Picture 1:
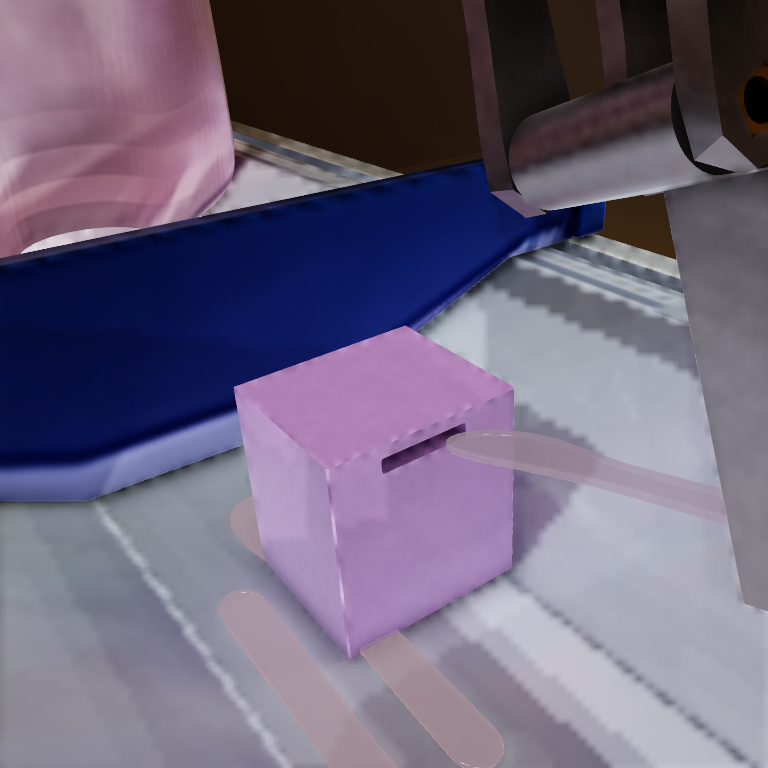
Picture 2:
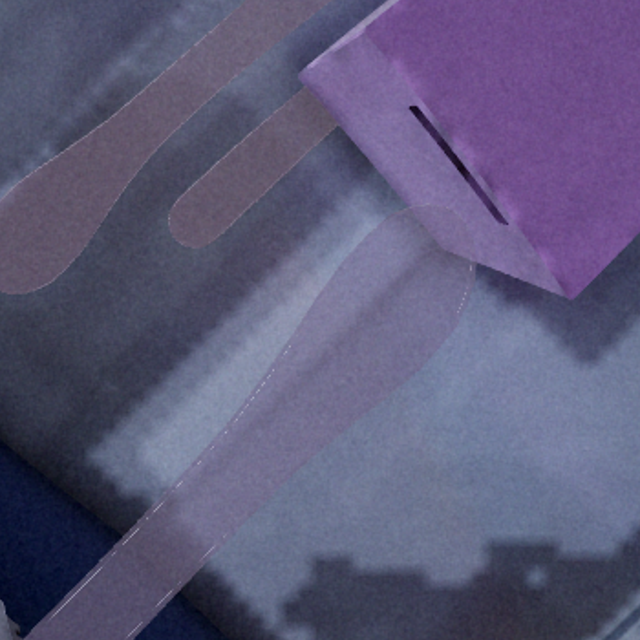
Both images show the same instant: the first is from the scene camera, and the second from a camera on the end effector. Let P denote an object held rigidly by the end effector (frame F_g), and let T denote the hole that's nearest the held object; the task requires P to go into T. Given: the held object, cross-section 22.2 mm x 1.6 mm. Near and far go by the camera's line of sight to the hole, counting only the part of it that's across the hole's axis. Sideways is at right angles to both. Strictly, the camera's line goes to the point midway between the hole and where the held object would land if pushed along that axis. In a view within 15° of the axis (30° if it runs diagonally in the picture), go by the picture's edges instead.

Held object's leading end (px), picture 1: [464, 435]
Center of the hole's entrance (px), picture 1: [424, 447]
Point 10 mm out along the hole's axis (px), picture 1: [450, 466]
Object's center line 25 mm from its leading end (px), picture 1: [531, 453]
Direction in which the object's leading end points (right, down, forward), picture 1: [-0.48, -0.10, 0.87]
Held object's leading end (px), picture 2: [466, 227]
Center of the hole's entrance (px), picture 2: [459, 166]
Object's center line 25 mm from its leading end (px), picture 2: [363, 339]
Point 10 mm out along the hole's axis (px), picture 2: [414, 207]
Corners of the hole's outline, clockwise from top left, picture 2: [407, 106], [416, 104], [509, 225], [498, 222]
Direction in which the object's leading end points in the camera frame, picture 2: [0.66, -0.70, 0.27]
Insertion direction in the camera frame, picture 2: [0.74, -0.68, -0.04]
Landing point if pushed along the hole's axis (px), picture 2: [495, 200]
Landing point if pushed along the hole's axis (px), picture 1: [447, 423]
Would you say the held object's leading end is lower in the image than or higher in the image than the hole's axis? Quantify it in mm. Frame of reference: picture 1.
7.8 mm higher
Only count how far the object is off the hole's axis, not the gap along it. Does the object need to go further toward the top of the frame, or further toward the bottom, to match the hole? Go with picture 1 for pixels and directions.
Further toward the bottom
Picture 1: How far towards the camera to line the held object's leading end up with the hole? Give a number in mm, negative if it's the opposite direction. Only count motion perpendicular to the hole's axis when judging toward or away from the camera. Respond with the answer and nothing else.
+1.7
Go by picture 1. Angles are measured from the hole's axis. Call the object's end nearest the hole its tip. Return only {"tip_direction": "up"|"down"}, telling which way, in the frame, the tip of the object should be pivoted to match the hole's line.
{"tip_direction": "up"}
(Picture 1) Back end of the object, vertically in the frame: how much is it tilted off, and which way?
10°, up
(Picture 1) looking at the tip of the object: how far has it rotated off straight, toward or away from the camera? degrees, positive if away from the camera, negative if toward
+15°
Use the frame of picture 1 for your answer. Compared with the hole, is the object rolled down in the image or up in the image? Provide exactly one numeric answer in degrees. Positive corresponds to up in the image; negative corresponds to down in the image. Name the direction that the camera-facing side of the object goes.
+12
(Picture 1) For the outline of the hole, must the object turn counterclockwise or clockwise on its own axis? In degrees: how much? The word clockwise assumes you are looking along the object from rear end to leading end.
12 degrees counterclockwise
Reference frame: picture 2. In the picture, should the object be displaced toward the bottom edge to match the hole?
No
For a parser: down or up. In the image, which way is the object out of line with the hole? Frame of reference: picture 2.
down
